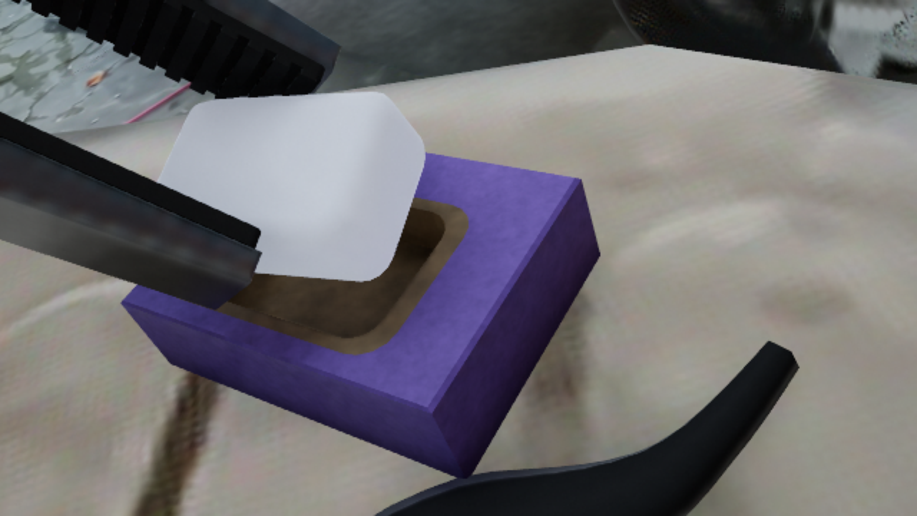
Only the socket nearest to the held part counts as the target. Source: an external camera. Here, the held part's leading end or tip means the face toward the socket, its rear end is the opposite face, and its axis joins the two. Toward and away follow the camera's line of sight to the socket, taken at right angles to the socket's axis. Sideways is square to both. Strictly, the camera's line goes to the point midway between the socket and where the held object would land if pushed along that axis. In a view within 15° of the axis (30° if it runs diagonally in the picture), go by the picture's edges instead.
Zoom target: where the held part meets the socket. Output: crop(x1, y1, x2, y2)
crop(120, 66, 570, 516)
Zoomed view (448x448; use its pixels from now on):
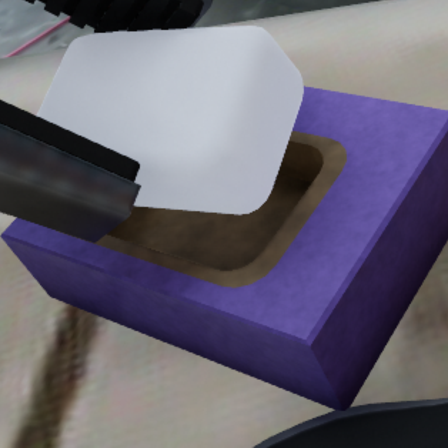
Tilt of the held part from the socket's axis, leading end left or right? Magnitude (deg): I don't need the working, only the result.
Right, 14°
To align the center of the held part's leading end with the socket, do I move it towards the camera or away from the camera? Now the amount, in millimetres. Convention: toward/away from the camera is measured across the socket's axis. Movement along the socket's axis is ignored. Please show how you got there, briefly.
Leading end at (190, 143), socket at (191, 185)
Gap along the axis ≈ 5.9 mm
Pushed straight in, it lands at (203, 168)
Its miss has a component of 8.9 px away from the camera
Scale that way ≈ 3.8 px/mm
Offset = 8.9 / 3.8 = 2.3 mm
=> Towards, 2.3 mm
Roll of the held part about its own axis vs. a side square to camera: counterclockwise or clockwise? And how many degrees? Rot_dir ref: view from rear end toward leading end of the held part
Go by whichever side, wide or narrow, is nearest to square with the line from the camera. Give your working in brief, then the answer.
Across its leading end, its midline runs from (163, 212) to (214, 79)
Square to the camera, that would run from (136, 199) to (242, 88)
So it's rolled about 31° counterclockwise
=> Counterclockwise, 31°
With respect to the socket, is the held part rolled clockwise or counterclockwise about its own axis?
Counterclockwise
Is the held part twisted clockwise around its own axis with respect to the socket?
No
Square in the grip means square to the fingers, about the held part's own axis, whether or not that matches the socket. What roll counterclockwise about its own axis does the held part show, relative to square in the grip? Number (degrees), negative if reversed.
-1
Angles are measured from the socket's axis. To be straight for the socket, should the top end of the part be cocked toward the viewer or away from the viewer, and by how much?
Away from the viewer, 8°
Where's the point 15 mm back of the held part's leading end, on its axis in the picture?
(135, 92)
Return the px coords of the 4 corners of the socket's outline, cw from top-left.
(151, 111), (335, 150), (243, 278), (55, 218)
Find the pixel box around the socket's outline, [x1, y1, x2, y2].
[55, 111, 335, 278]
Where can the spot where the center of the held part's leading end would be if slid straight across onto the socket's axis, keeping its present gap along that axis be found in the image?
(177, 160)
